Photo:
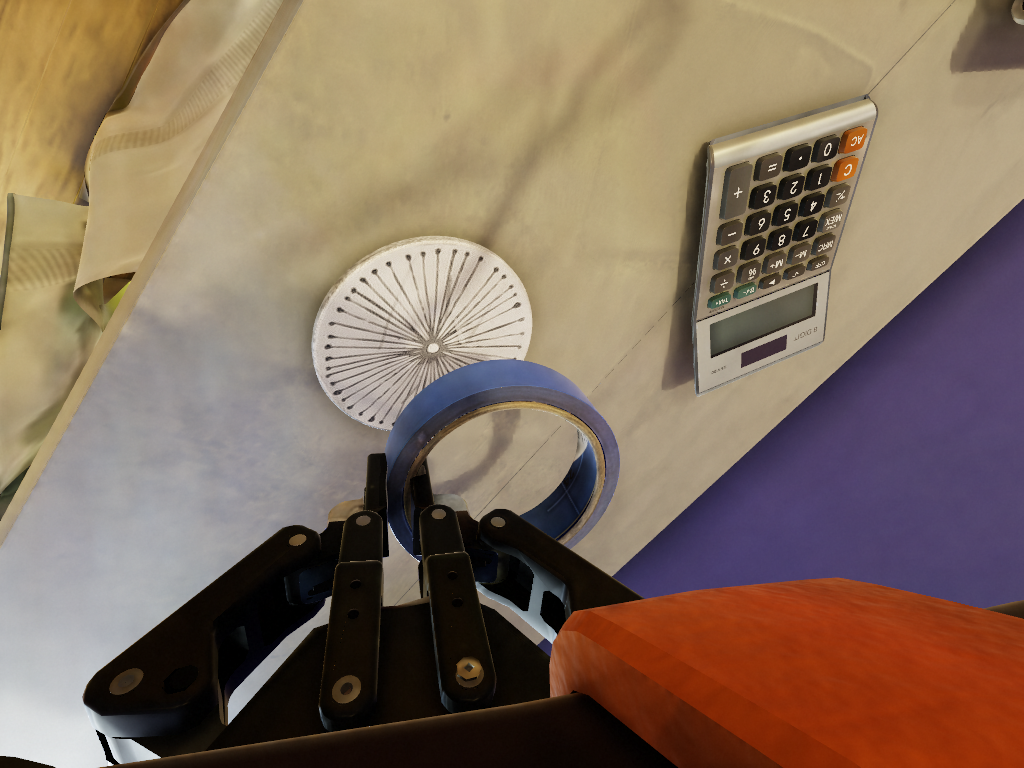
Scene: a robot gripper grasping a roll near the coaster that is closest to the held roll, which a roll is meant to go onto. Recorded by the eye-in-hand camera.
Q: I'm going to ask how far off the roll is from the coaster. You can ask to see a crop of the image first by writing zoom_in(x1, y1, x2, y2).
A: zoom_in(180, 100, 690, 610)
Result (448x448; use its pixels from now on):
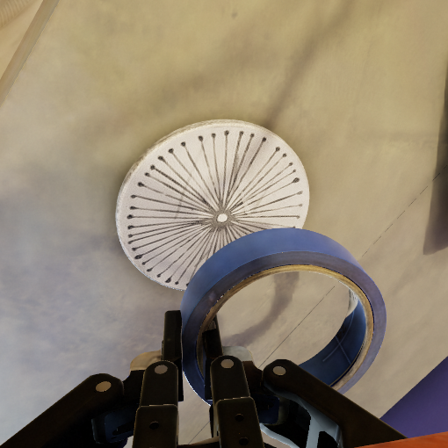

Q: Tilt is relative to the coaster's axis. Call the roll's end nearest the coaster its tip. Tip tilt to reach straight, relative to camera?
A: 14° toward the camera.

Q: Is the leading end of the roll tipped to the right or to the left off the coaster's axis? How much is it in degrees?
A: 5° right

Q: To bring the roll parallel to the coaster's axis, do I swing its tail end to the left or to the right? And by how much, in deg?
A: 5° right

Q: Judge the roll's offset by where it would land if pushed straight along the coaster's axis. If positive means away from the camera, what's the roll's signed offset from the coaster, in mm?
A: +30.5 mm

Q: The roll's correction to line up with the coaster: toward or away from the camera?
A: Toward

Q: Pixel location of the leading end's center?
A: (277, 311)

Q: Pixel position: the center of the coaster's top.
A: (221, 218)

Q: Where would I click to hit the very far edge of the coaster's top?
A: (253, 279)

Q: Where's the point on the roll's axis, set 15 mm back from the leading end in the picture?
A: (283, 329)

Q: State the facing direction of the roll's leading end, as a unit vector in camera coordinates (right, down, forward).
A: [-0.24, -0.44, 0.87]

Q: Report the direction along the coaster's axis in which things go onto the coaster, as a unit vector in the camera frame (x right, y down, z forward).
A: [-0.39, -0.59, 0.71]

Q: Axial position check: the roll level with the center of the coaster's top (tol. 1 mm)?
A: No

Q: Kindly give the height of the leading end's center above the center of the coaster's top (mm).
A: 48.8

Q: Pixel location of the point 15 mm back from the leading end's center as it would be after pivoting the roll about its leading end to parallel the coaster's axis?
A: (288, 333)

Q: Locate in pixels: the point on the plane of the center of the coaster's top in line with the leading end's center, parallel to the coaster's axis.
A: (246, 253)

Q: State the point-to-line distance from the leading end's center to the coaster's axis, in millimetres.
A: 30.7

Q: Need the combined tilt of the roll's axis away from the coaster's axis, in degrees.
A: 15
